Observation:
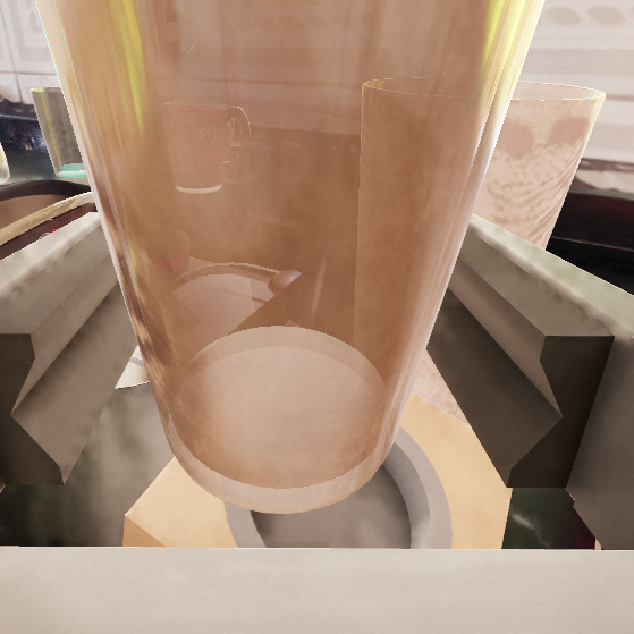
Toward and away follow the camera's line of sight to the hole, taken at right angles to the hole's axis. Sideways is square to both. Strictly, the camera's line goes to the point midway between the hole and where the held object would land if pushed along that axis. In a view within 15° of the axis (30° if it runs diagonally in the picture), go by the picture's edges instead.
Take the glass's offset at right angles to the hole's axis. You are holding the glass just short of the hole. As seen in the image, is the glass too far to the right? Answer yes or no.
No
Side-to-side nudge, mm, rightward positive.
23 mm
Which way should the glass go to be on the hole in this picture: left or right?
right
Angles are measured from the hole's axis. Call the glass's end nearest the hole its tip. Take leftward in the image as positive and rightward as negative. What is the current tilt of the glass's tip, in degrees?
-16°
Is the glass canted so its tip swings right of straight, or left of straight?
Right
